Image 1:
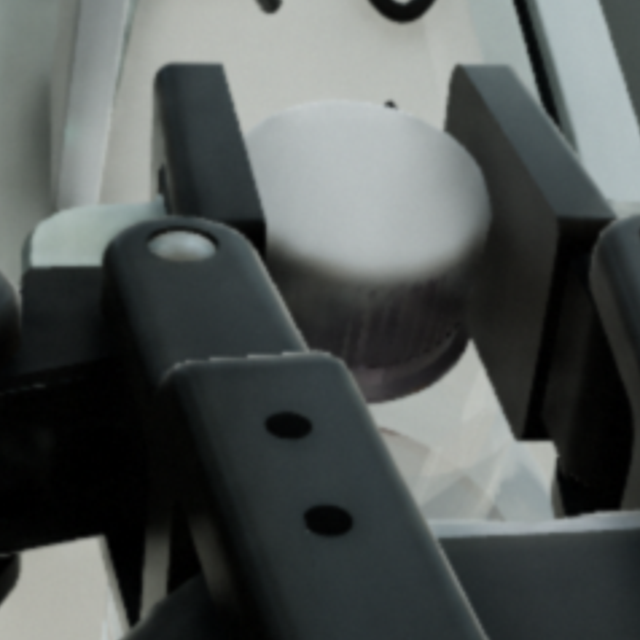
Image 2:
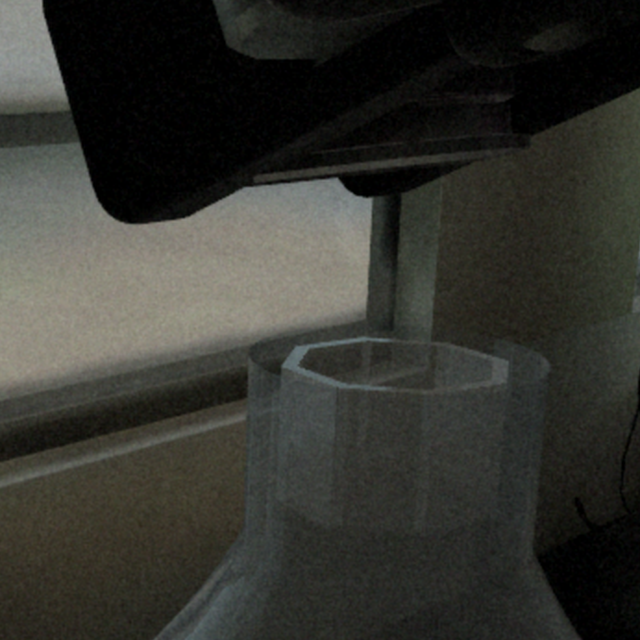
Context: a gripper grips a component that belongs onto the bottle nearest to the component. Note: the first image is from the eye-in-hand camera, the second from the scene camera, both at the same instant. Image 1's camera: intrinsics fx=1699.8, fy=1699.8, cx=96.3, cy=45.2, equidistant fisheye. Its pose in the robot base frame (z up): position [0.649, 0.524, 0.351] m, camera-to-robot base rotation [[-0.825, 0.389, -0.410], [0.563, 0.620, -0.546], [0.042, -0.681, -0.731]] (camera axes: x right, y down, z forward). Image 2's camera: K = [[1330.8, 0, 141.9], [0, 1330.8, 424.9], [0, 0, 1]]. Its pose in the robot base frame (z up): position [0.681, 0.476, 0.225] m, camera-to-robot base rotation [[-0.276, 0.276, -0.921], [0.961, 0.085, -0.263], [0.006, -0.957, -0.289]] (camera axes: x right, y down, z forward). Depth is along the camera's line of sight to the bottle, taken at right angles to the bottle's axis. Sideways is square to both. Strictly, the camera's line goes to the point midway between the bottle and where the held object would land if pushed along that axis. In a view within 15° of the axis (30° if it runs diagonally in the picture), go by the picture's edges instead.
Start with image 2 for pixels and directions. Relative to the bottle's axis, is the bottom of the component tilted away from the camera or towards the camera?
towards

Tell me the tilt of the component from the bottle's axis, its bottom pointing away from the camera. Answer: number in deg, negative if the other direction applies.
-6.7

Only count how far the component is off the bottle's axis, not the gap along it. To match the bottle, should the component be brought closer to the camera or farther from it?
Farther

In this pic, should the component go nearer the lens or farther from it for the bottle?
Farther

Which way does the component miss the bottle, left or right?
left

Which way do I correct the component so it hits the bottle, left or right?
right

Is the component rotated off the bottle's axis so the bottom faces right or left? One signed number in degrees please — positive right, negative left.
7.7

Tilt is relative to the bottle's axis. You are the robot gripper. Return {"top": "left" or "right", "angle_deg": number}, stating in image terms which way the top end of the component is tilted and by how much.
{"top": "left", "angle_deg": 7.7}

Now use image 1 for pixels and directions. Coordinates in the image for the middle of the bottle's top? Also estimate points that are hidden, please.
(409, 370)

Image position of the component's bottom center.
(336, 304)

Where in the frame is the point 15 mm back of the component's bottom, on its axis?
(358, 192)

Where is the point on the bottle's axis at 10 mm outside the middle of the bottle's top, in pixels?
(427, 319)

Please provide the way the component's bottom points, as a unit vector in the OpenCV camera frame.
[-0.04, 0.80, 0.60]

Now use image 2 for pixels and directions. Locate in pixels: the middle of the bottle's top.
(396, 363)

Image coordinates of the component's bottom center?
(355, 173)

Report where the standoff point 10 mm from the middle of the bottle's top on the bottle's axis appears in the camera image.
(402, 256)

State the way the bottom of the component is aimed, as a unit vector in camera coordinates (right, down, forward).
[0.11, 0.98, 0.15]

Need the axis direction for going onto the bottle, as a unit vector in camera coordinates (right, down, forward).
[-0.01, 0.96, 0.29]

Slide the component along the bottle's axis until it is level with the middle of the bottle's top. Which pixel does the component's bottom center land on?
(344, 392)

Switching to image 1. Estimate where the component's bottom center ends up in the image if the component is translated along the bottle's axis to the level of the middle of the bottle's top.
(310, 400)
